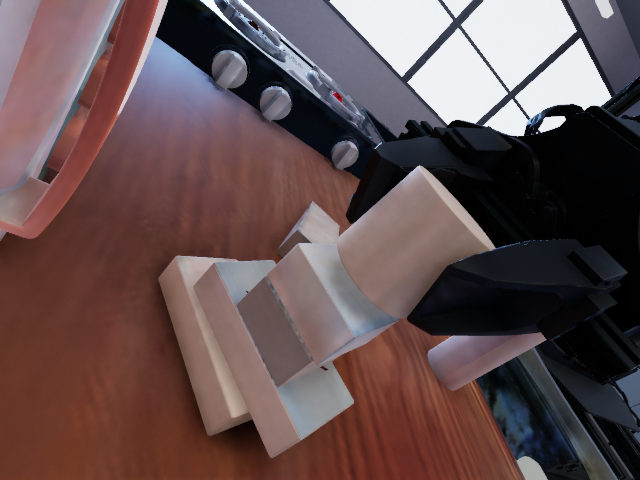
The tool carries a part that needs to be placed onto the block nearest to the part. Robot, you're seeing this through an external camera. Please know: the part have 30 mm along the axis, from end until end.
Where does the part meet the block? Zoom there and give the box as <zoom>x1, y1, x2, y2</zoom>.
<zoom>250, 160, 480, 390</zoom>
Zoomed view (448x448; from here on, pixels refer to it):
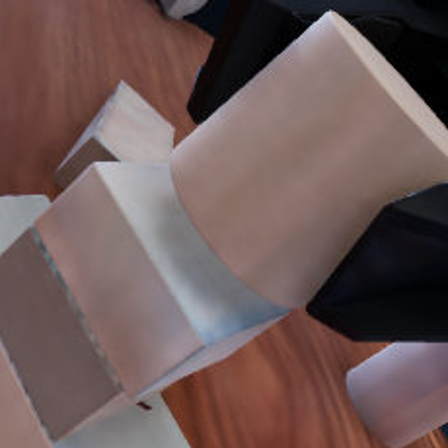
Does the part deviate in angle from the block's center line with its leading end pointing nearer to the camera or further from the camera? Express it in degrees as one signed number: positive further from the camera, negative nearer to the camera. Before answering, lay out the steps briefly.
If it were straight, the part would be seen about 67° from end-on
It's seen about 70° from end-on
Its back end leans 70 - 67 = 3° further from the camera, so its leading end points nearer to the camera
Answer: -3
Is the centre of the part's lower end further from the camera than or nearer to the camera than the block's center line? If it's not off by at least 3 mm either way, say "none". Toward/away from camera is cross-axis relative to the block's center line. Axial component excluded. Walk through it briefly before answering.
Leading end at x=239, y=223, block at x=199, y=239
Gap along the axis ≈ 7.3 mm
Pushed straight on, it lands at x=205, y=251
Its miss has a component of 2.1 px nearer to the camera
Scale that way ≈ 2.87 px/mm
Offset = 2.1 / 2.87 = 0.7 mm
Answer: none
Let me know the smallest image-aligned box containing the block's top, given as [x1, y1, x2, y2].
[92, 159, 294, 346]
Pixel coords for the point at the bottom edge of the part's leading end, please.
x=304, y=302
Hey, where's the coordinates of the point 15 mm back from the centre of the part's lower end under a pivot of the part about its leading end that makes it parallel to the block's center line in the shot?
x=316, y=160
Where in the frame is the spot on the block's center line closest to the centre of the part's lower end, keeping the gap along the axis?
x=232, y=212
